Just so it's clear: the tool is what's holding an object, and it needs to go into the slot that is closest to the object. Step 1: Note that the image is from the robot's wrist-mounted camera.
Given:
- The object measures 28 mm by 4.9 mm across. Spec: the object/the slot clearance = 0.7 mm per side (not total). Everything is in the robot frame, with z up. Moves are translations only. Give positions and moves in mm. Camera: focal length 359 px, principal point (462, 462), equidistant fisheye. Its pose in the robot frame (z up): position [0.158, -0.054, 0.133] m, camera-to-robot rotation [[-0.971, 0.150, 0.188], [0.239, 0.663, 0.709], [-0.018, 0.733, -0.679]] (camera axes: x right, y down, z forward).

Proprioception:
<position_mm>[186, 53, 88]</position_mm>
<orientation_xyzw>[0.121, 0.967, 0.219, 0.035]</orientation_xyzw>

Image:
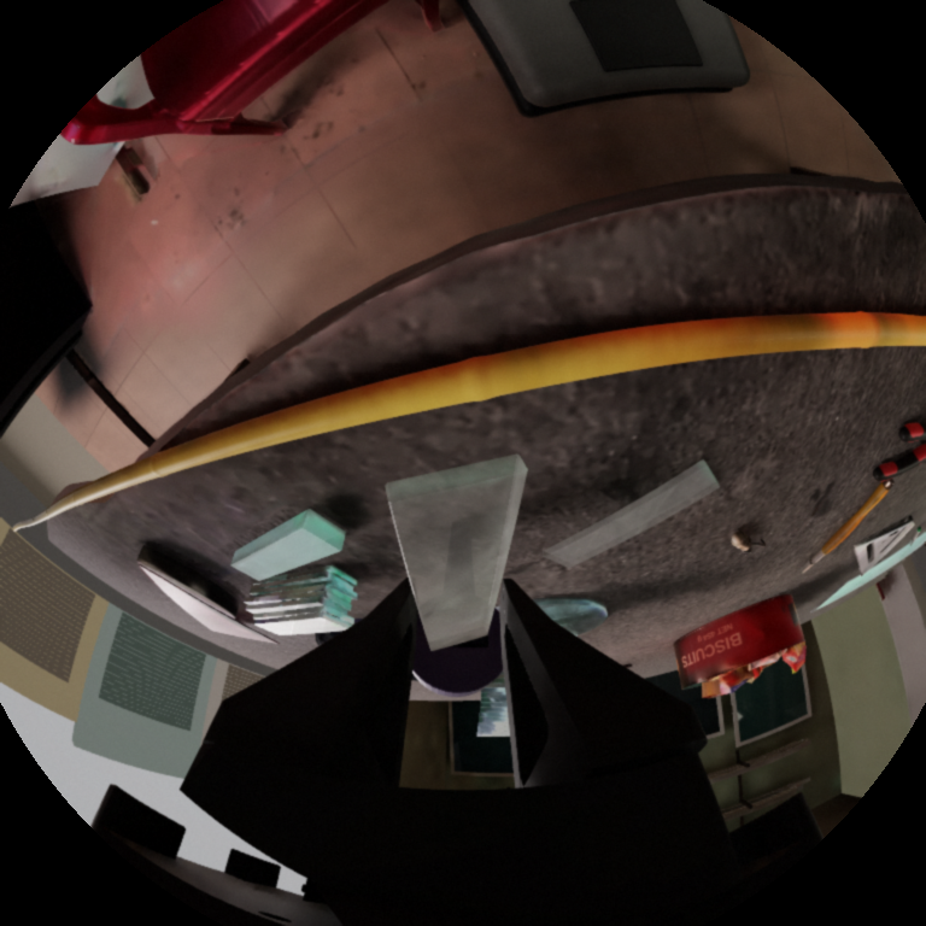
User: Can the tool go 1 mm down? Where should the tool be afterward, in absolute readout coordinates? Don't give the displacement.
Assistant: [186, 53, 87]
